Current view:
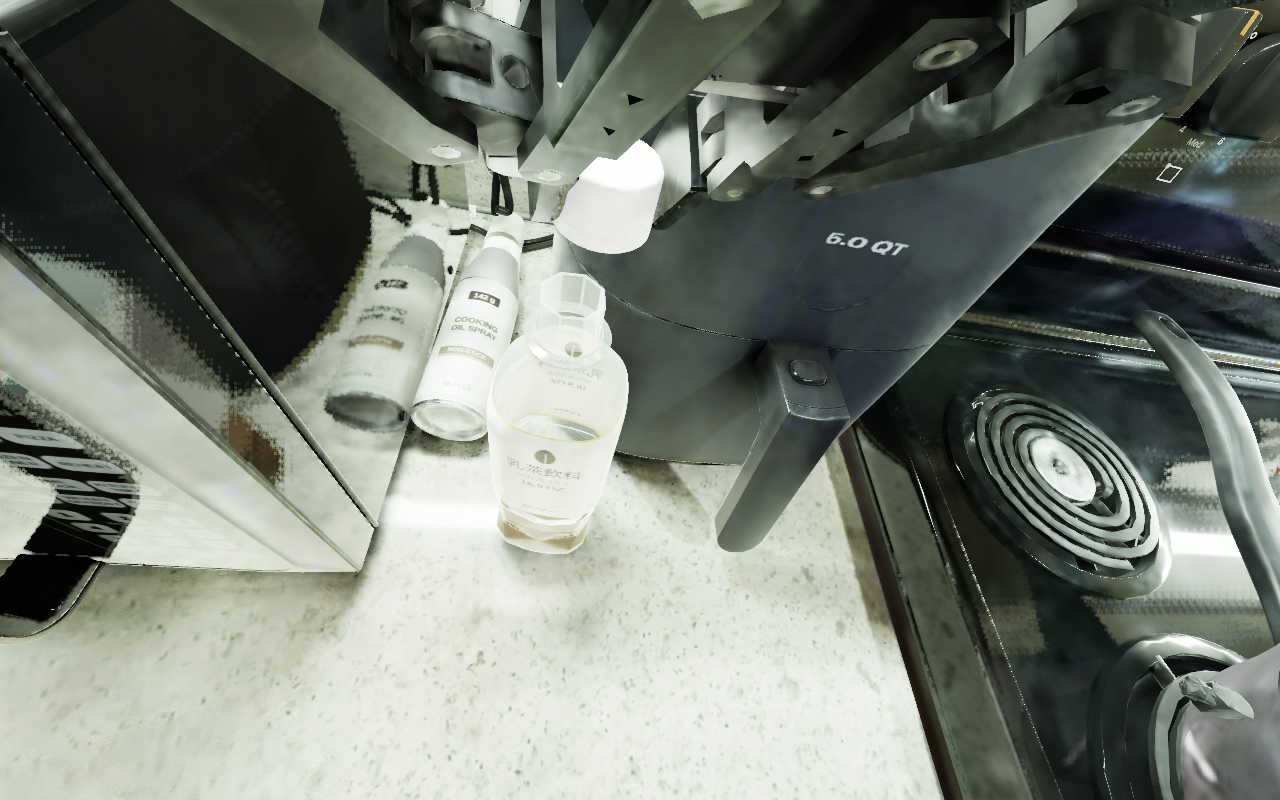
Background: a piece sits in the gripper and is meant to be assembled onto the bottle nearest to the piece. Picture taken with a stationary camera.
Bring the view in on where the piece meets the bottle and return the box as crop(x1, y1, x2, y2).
crop(470, 100, 710, 340)
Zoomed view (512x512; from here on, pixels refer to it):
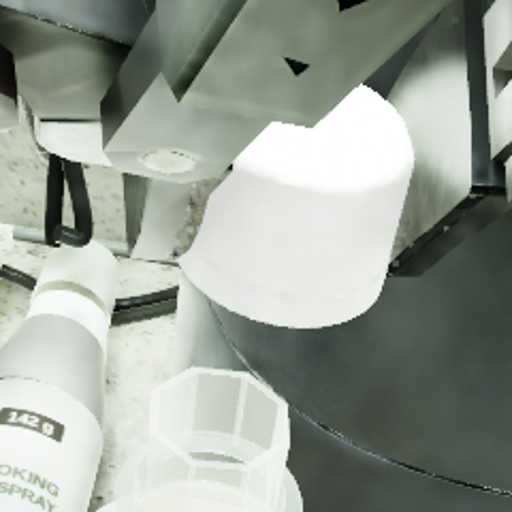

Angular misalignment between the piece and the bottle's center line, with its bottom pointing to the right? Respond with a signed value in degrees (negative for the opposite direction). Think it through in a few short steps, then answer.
Bottom at (280, 256)
10 mm back along its center line: (292, 190)
If it were straight, that would be at (290, 190)
The difference has a component of 1.8 px to the right
At about 7.8 px/mm, that's 1.8 / 7.8 = 0.2 mm
Its upper end leans asin(0.2 / 10) = 1° that way, so its bottom points to the left
Final answer: -1

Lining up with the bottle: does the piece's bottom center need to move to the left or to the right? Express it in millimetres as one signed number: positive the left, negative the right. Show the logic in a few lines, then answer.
Bottom at (280, 256), bottle at (220, 416)
Gap along the axis ≈ 30.8 mm
Pushed straight on, it lands at (253, 419)
Its miss has a component of 33.7 px to the right
Scale that way ≈ 6.25 px/mm
Offset = 33.7 / 6.25 = 5.4 mm
Final answer: 5.4
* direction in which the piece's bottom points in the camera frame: [-0.23, 0.54, 0.81]
